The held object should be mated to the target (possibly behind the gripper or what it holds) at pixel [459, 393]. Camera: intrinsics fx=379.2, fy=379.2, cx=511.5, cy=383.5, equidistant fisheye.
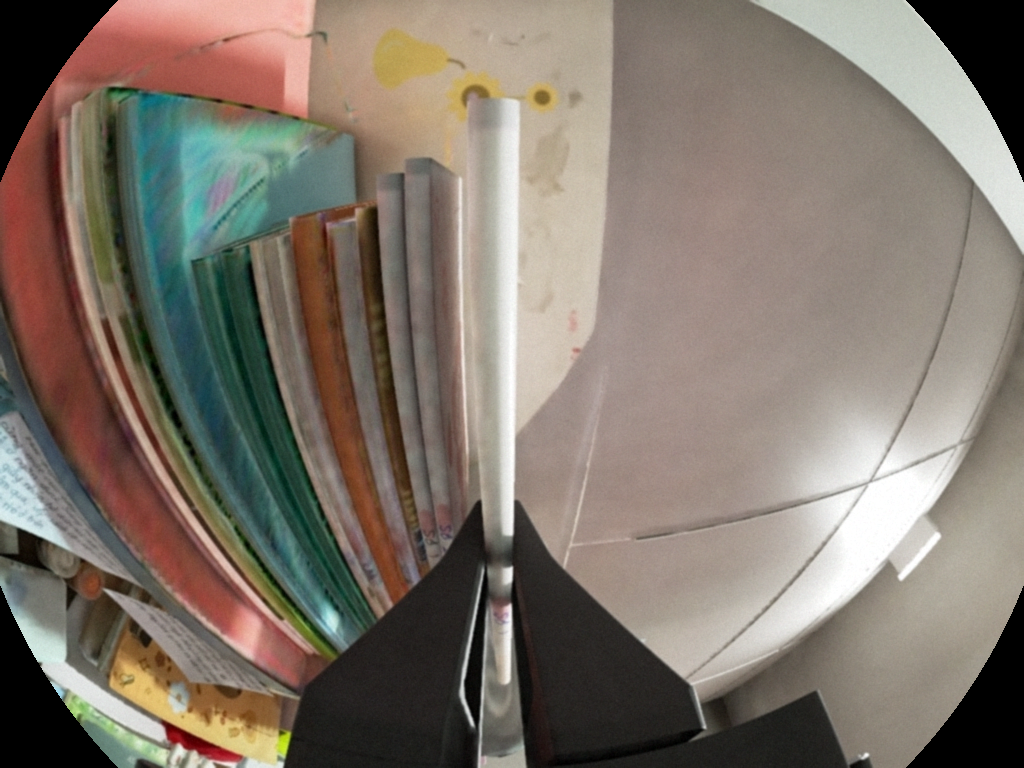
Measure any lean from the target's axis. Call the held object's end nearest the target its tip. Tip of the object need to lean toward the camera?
Yes
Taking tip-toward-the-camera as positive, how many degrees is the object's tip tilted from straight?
-3.3 degrees
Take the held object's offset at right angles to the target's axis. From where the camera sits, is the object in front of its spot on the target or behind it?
in front
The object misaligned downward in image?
Yes
